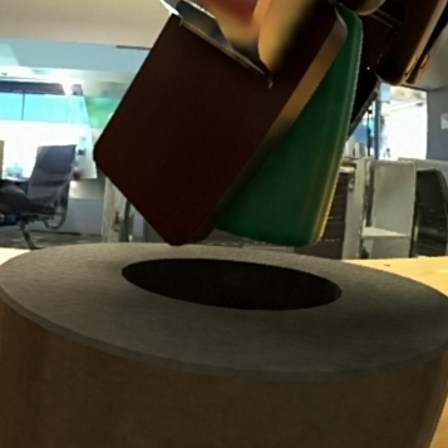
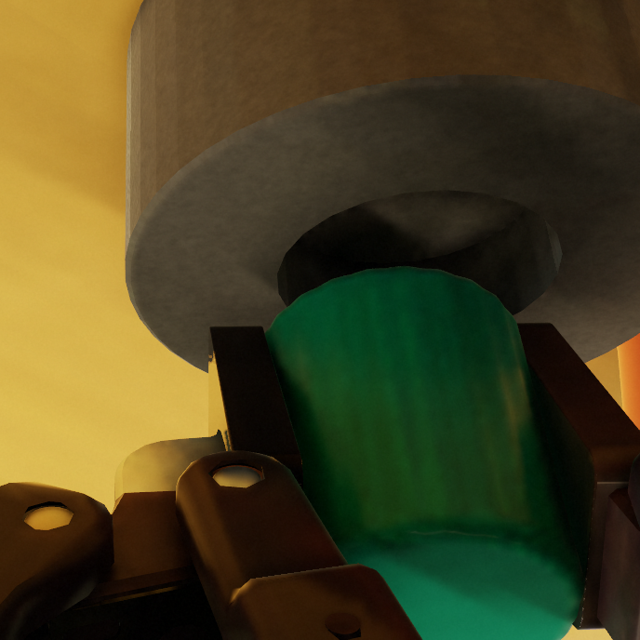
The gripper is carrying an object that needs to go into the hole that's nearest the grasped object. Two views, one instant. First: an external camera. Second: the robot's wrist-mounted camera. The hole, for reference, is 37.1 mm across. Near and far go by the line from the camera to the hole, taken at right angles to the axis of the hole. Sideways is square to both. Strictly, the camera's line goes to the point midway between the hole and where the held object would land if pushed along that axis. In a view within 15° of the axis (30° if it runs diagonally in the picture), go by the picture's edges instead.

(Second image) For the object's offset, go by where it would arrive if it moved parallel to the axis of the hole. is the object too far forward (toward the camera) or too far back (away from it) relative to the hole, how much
too far back, 3.2 mm
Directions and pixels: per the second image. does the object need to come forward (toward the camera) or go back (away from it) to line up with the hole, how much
forward, 3.2 mm
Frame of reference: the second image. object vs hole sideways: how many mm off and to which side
5.6 mm, left
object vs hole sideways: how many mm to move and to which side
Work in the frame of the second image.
5.6 mm, right
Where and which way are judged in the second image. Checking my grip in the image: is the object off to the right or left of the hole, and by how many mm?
Left, 5.6 mm
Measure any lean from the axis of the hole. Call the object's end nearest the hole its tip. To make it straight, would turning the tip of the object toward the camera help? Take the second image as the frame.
Yes
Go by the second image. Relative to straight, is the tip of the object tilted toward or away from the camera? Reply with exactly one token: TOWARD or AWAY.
AWAY
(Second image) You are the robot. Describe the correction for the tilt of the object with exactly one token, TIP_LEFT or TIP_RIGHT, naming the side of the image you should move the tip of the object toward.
TIP_RIGHT
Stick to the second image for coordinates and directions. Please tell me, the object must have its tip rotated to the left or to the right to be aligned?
To the right.
